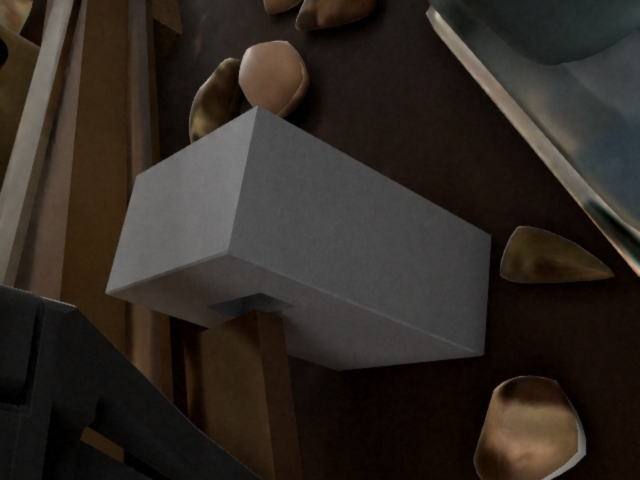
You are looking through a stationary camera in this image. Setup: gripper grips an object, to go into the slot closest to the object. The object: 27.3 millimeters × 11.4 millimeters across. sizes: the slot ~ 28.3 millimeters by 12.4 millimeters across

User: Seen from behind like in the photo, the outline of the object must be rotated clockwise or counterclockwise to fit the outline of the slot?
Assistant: counterclockwise
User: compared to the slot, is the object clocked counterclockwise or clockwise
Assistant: clockwise
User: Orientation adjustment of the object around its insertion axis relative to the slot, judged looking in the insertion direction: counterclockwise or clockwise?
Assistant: counterclockwise
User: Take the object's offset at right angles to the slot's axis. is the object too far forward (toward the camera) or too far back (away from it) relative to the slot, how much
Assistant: too far back, 4.3 mm
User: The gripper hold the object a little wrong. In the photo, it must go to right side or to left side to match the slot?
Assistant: Right side
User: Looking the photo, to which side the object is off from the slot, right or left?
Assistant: Left
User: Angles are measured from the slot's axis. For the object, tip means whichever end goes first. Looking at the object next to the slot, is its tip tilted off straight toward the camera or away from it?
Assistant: Its tip is tilted off away from the camera.
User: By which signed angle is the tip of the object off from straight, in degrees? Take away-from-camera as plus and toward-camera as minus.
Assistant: +7°
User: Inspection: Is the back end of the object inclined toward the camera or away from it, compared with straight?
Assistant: The back end is inclined 7° toward the camera.
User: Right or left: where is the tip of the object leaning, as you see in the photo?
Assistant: left
